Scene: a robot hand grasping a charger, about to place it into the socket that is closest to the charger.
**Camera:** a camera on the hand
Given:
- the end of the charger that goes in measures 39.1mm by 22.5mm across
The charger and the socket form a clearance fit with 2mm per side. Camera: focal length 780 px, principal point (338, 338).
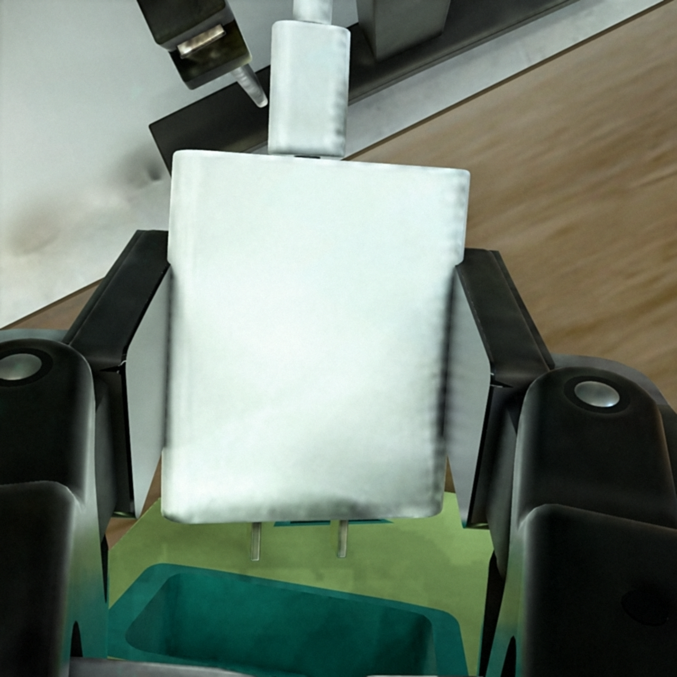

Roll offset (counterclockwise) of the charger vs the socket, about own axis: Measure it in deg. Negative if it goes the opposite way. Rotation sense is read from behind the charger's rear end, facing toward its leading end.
17

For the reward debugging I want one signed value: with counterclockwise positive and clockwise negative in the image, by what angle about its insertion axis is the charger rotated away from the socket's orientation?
17°

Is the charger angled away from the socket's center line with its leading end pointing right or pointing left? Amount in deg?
5° right

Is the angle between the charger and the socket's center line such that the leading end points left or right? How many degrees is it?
5° right

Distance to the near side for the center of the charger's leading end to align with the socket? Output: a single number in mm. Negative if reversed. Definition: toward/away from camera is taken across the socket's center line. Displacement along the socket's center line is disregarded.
2.6

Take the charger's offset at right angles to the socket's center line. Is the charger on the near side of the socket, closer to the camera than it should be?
No

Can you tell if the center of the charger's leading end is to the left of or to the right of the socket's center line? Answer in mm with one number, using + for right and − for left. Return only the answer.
-0.8

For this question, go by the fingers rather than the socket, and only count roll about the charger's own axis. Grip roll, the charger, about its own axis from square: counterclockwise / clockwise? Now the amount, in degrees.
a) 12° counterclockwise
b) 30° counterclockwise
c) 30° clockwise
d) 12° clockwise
a

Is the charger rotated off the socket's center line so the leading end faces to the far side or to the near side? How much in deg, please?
1° to the far side

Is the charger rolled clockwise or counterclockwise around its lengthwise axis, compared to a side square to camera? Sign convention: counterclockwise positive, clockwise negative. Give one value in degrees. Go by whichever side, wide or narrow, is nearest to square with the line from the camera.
11

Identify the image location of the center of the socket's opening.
(289, 628)

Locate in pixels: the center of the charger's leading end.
(295, 552)

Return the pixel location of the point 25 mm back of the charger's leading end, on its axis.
(303, 386)

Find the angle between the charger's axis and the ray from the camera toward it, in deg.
67

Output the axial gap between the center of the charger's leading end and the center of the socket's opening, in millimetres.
10.5

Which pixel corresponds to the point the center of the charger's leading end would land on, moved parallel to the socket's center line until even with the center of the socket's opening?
(285, 619)
